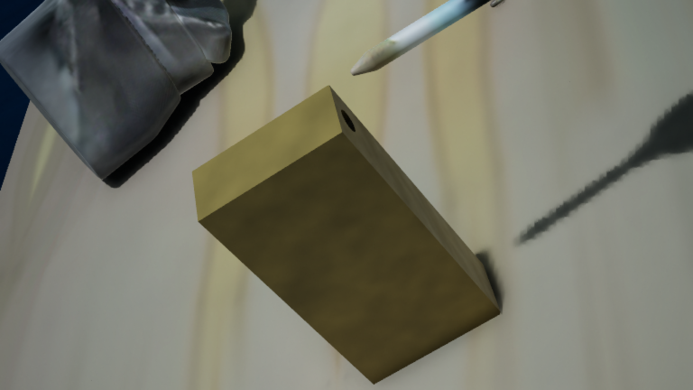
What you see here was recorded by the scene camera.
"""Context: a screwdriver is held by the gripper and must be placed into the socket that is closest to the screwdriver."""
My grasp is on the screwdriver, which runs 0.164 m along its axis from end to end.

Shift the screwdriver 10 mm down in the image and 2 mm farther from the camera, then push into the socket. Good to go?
No. Tilt the screwdriver's tail end 11.5° closer to the camera, pivoting on its leading end. Then make that move, and guide it straight in.
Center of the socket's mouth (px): (348, 120)
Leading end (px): (351, 73)
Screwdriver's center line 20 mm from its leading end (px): (417, 31)
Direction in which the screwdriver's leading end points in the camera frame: [-0.84, 0.54, 0.05]
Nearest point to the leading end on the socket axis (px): (373, 105)
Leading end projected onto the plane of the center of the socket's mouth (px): (326, 89)
